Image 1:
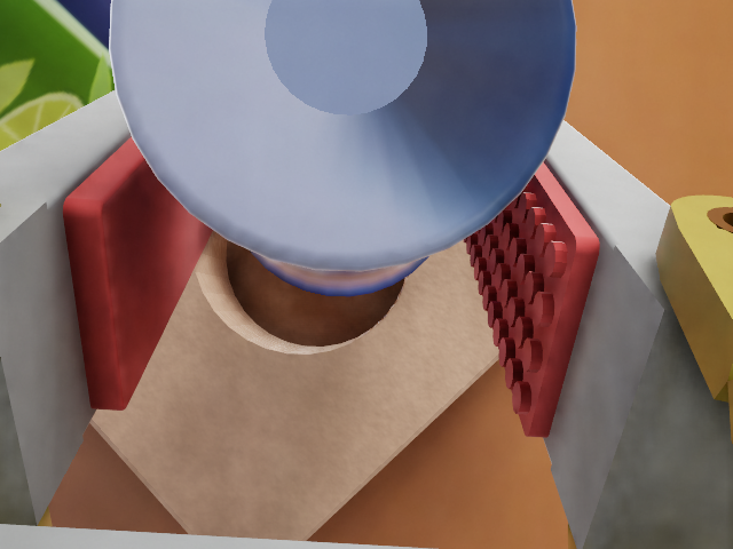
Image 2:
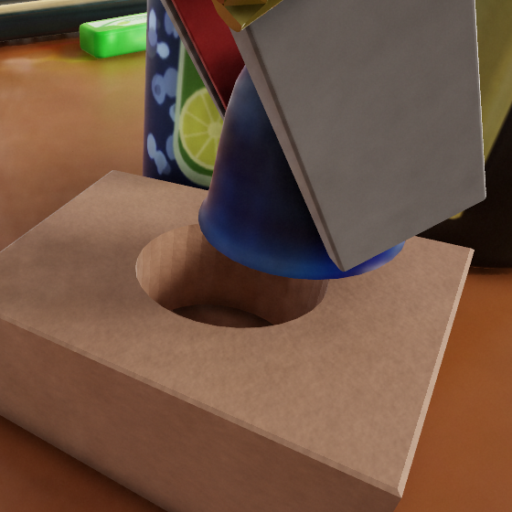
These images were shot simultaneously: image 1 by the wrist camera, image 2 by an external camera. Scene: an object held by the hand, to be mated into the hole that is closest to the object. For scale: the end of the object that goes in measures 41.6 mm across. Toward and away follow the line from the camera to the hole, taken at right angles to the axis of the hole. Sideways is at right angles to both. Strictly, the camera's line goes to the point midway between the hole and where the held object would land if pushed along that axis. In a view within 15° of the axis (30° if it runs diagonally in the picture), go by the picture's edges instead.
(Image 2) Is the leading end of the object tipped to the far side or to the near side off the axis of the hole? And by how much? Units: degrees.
5° to the far side
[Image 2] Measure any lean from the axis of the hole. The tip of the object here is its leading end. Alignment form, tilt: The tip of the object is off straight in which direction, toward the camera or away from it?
The tip is off straight by 5° away from the camera.
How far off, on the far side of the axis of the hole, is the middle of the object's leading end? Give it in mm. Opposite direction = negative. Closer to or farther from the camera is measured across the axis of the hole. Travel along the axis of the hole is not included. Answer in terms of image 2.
-3.0
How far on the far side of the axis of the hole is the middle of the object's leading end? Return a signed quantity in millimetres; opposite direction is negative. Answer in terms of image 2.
-3.0
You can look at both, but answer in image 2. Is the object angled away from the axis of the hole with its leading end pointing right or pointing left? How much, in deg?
0°
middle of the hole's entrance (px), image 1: (302, 242)
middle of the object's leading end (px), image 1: (342, 182)
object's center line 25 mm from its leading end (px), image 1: (342, 155)
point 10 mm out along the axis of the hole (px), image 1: (295, 237)
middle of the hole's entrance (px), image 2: (227, 268)
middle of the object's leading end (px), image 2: (296, 218)
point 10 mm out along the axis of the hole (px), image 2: (233, 234)
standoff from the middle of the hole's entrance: 17.6 mm
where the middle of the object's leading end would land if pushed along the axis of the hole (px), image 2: (281, 283)
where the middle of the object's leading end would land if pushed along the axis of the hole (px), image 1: (347, 198)
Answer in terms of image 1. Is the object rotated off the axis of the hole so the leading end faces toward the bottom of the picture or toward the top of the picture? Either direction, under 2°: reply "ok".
up
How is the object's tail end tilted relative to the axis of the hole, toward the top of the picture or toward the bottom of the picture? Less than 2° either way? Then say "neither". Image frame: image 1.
down
